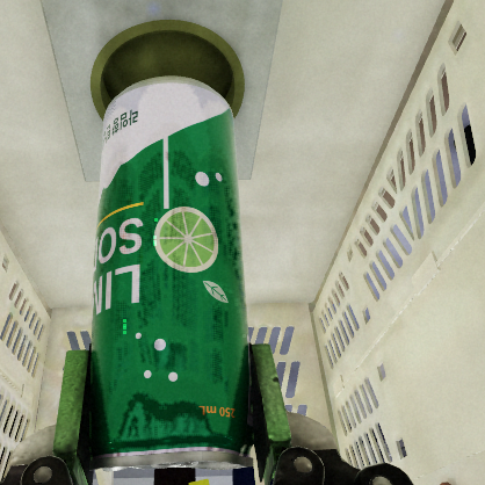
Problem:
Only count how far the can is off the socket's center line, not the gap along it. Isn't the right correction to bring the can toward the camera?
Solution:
Yes
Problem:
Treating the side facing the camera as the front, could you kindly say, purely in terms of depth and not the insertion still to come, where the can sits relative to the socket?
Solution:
Behind it
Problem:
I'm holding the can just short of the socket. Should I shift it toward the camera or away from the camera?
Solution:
I should shift it toward the camera.
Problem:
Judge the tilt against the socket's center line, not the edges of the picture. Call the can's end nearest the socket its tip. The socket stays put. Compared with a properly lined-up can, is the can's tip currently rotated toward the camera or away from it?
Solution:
The tip is rotated 10° toward the camera.
